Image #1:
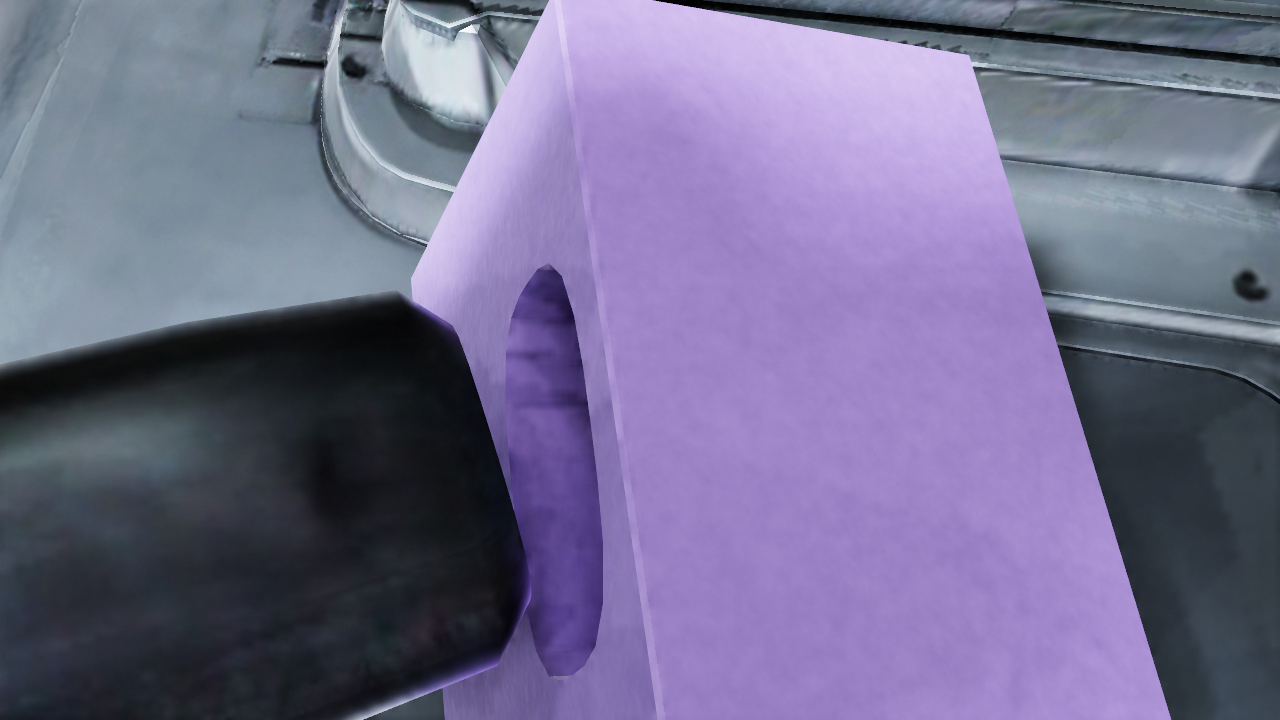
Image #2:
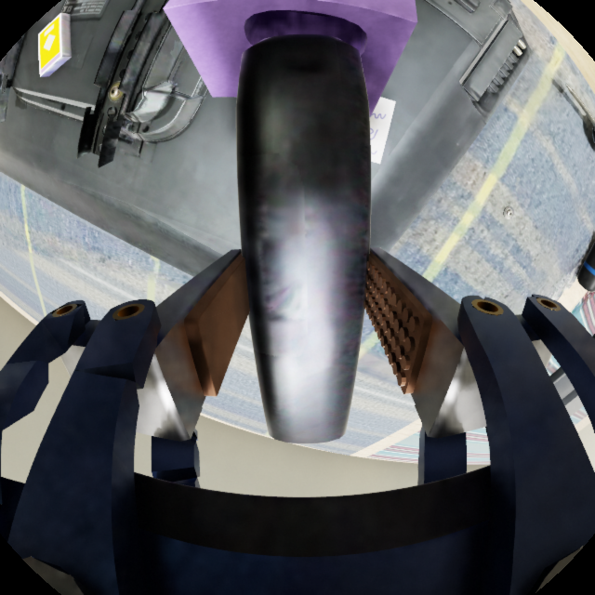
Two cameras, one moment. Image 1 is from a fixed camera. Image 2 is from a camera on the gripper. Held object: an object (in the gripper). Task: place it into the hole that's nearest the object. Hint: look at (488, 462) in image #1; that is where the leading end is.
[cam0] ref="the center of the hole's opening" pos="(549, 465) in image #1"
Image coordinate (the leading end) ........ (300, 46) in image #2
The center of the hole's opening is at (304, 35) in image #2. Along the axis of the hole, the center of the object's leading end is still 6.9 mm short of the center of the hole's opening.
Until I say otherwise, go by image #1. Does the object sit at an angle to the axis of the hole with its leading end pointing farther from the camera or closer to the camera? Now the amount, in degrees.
closer, 10°

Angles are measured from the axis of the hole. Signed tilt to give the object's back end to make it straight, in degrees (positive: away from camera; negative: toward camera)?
-10°
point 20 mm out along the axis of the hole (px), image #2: (295, 68)
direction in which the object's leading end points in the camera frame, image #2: [-0.02, -0.93, -0.37]

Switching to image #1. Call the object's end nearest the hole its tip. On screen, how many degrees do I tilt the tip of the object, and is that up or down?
16°, down
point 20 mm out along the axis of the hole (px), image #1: (369, 463)
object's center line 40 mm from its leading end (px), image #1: (106, 565)
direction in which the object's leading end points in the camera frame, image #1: [0.94, -0.24, 0.25]
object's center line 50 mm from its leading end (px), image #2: (304, 168)
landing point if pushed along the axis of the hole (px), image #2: (303, 35)
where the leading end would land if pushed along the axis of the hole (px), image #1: (548, 463)

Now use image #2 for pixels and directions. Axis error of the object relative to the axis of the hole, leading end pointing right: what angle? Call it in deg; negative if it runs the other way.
-13

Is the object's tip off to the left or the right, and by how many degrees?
The left, 13°

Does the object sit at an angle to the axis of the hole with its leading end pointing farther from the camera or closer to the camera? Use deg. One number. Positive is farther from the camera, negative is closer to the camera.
-13
